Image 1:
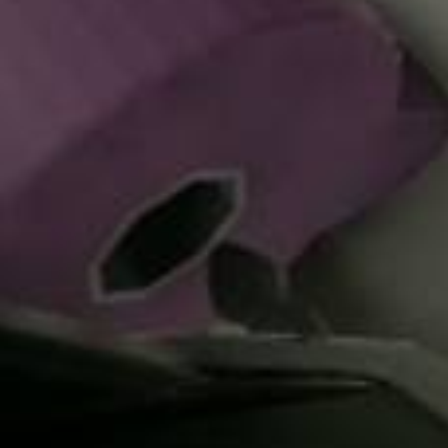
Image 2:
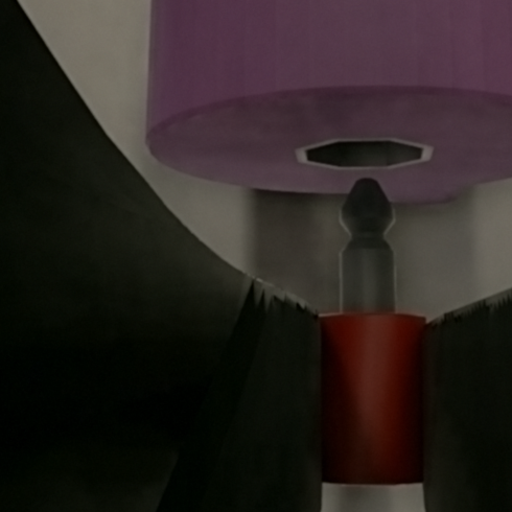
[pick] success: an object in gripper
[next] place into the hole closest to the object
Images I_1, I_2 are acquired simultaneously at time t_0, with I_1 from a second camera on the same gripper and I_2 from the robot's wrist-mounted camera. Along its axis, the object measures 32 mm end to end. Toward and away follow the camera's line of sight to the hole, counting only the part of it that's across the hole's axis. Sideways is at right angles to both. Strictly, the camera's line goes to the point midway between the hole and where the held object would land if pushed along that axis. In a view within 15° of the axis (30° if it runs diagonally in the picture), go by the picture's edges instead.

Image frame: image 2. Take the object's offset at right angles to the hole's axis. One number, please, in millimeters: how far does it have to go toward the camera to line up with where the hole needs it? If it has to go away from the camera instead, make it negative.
+4.3 mm
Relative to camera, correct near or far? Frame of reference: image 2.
Near
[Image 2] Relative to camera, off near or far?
Far
